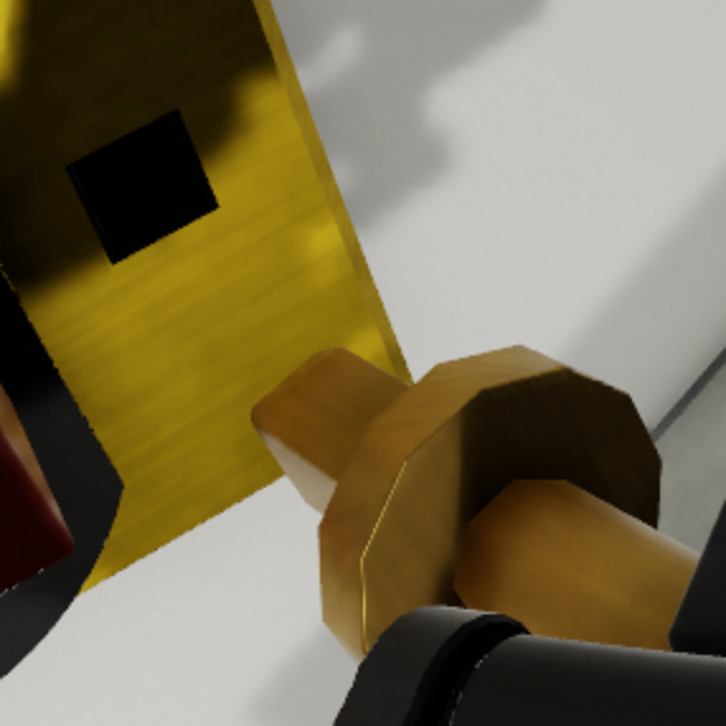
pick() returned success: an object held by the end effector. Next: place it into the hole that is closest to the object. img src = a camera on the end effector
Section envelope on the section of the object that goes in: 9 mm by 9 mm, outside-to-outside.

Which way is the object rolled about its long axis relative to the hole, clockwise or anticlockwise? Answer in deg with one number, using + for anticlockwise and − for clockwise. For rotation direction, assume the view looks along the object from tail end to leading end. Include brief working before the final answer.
Across its leading end, its midline runs from (264, 446) to (342, 378)
Matched to the hole, that would run from (262, 443) to (343, 382)
So it's rolled about 5° anticlockwise
Answer: 5

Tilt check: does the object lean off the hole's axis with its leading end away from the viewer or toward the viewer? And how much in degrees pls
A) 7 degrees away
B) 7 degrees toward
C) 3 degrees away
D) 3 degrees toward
A

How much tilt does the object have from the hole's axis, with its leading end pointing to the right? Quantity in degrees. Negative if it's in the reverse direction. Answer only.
-12

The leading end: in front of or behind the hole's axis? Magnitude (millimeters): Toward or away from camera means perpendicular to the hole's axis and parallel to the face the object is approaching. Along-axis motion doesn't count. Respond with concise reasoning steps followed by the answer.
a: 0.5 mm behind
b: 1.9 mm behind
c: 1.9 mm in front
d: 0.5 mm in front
Leading end at (303, 412), hole at (143, 187)
Gap along the axis ≈ 36.0 mm
Pushed straight in, it lands at (156, 200)
Its miss has a component of 17.8 px away from the viewer
Scale that way ≈ 9.13 px/mm
Offset = 17.8 / 9.13 = 1.9 mm
Answer: b

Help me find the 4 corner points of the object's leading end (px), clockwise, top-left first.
(239, 409), (318, 341), (364, 415), (289, 482)

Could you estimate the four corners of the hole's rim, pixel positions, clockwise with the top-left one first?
(72, 168), (174, 115), (212, 205), (115, 258)

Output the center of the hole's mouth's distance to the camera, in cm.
14.7 cm
